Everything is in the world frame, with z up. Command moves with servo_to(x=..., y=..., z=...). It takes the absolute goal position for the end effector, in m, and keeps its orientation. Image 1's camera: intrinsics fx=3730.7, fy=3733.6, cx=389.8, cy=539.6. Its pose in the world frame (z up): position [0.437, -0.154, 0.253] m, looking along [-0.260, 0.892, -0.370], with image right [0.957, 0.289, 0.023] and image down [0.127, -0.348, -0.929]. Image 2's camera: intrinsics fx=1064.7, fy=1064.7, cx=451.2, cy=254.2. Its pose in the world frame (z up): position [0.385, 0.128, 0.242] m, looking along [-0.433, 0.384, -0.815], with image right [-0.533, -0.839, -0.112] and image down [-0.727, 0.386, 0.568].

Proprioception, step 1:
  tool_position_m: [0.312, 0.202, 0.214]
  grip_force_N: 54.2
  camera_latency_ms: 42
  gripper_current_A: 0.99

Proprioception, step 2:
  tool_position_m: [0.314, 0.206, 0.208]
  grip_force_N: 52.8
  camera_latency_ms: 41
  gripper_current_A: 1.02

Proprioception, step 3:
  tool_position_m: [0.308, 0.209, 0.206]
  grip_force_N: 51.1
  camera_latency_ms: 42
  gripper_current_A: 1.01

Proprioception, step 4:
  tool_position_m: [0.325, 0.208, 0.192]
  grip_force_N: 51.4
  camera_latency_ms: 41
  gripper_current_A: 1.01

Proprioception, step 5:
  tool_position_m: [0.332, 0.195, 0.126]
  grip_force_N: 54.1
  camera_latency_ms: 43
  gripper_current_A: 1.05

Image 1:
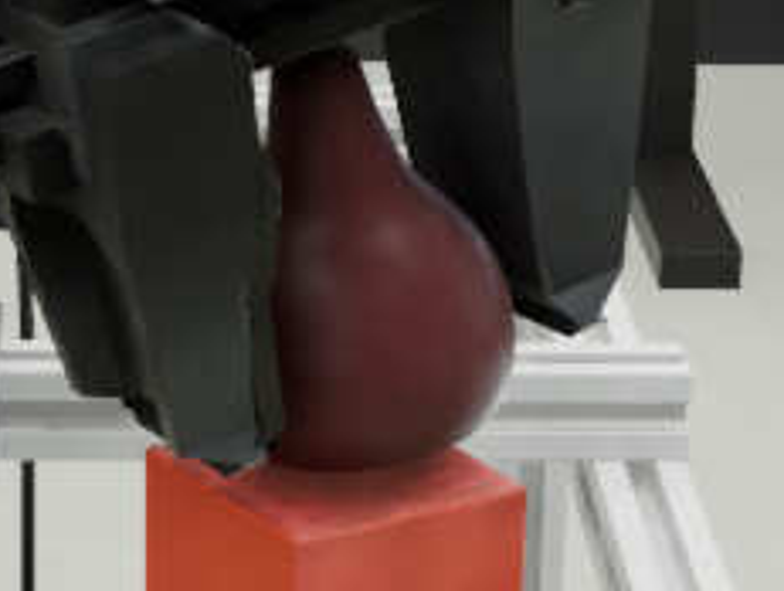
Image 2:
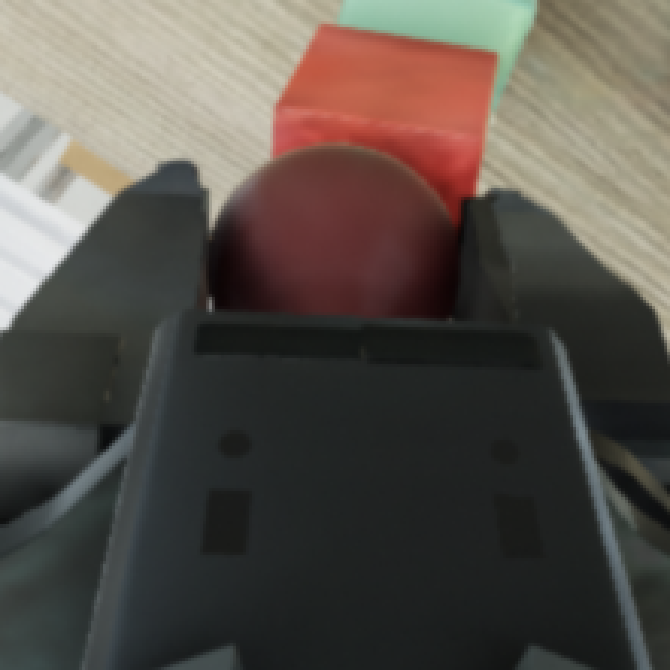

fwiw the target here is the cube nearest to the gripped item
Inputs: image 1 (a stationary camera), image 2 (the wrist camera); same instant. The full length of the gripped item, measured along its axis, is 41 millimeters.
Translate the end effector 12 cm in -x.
servo_to(x=0.212, y=0.195, z=0.126)

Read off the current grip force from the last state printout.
54.1 N
